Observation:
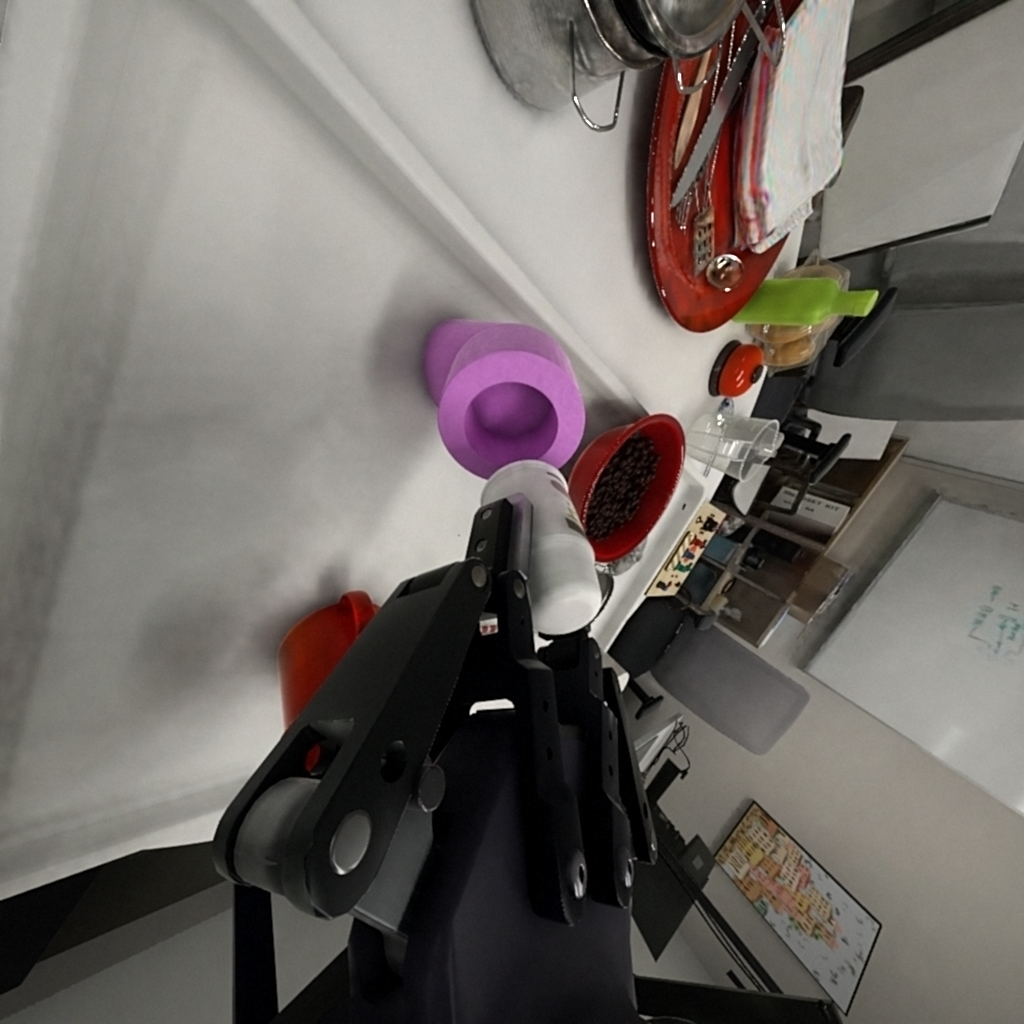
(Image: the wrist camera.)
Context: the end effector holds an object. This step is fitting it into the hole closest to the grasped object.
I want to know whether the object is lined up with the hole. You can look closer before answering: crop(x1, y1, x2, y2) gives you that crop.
crop(340, 290, 780, 730)
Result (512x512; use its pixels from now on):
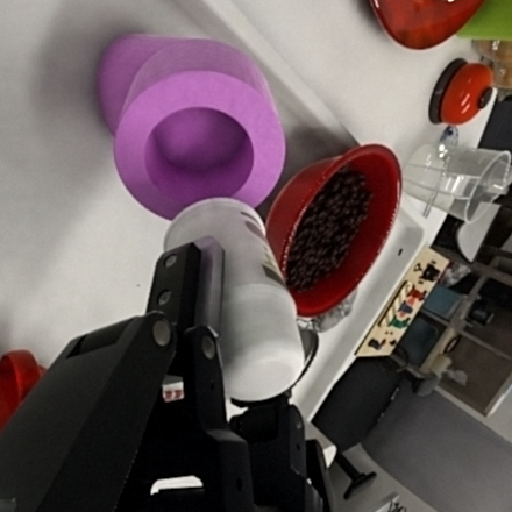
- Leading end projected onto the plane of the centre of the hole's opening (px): (213, 215)
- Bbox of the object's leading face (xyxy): [163, 197, 263, 281]
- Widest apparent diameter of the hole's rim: 110 px
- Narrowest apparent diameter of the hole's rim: 98 px
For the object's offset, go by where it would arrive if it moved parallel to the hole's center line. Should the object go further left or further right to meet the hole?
left
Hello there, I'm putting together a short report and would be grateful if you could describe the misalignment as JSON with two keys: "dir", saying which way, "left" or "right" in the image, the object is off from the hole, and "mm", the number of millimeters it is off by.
{"dir": "right", "mm": 6}
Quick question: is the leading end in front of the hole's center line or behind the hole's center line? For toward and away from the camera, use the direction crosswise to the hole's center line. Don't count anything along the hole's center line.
Behind
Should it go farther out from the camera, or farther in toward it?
Farther in toward the camera, 30 mm.
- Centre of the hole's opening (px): (199, 161)
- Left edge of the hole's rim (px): (144, 161)
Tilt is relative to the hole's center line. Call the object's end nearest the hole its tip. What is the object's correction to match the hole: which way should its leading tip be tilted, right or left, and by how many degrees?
Right, 11 degrees
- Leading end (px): (214, 242)
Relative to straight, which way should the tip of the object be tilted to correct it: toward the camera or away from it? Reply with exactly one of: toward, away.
toward
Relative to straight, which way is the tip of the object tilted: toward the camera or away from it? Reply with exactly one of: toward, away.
away
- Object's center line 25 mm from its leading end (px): (227, 279)
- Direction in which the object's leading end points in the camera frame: [-0.18, -0.60, 0.78]
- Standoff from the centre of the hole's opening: 19 mm
